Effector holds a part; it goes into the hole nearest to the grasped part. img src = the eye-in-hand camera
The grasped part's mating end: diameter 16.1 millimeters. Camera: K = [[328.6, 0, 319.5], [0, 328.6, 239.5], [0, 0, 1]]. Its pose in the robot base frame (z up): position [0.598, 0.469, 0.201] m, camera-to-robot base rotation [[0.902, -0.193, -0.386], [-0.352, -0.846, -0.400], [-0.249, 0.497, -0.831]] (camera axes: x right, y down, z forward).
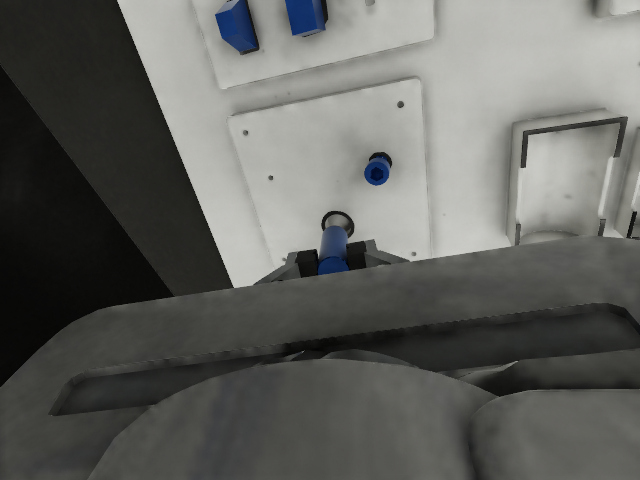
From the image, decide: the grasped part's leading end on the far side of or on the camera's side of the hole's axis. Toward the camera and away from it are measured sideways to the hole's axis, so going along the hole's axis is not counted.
far side
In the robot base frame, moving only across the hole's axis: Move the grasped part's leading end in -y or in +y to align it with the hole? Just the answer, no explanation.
+y
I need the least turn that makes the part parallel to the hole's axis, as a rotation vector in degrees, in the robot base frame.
[7, -15, 0]
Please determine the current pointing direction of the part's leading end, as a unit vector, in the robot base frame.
[-0.25, -0.12, -0.96]
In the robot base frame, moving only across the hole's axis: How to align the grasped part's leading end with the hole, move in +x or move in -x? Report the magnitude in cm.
+x, 0.1 cm
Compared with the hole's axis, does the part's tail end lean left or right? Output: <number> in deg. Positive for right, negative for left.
7
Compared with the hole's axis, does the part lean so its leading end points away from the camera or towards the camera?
away
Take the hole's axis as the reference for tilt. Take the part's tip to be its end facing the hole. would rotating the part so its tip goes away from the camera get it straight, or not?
no
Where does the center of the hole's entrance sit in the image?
x=337, y=226
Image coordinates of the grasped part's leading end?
x=334, y=237
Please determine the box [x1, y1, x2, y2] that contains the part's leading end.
[321, 225, 347, 249]
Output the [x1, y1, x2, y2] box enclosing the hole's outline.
[325, 214, 350, 237]
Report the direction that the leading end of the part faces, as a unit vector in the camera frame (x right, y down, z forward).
[0.06, -0.33, 0.94]
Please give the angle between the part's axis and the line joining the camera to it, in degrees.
19°
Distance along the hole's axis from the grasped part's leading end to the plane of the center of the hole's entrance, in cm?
1.1 cm
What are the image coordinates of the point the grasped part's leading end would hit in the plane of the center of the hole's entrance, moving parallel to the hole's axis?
x=338, y=229
